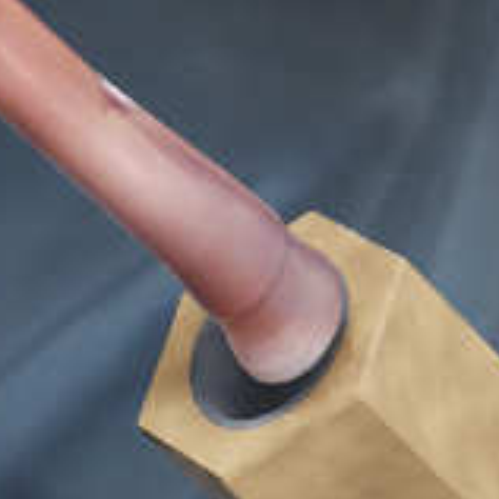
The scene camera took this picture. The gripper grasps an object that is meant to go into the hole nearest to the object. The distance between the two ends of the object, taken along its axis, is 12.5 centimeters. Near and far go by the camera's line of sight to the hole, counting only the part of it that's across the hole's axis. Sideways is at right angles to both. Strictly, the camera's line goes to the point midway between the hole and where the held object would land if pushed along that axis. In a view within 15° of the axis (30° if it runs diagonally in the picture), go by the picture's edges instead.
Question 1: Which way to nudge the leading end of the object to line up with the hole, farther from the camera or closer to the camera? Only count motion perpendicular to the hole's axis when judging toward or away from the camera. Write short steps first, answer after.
Leading end at (299, 329), hole at (266, 341)
Gap along the axis ≈ 2.6 mm
Pushed straight in, it lands at (319, 348)
Its miss has a component of 42.9 px closer to the camera
Scale that way ≈ 8.11 px/mm
Offset = 42.9 / 8.11 = 5.3 mm
=> farther
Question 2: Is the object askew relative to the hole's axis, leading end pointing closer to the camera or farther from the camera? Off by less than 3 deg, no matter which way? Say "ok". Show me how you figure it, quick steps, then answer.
If it were straight, the object would be seen about 53° from end-on
It's seen about 53° from end-on
Its tail end leans 53 - 53 = 0°
=> ok
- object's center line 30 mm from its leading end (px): (53, 89)
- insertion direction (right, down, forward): [0.57, 0.55, 0.60]
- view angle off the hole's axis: 53 deg
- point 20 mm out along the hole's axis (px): (108, 186)
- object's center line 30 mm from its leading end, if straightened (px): (54, 87)
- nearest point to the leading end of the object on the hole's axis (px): (246, 322)
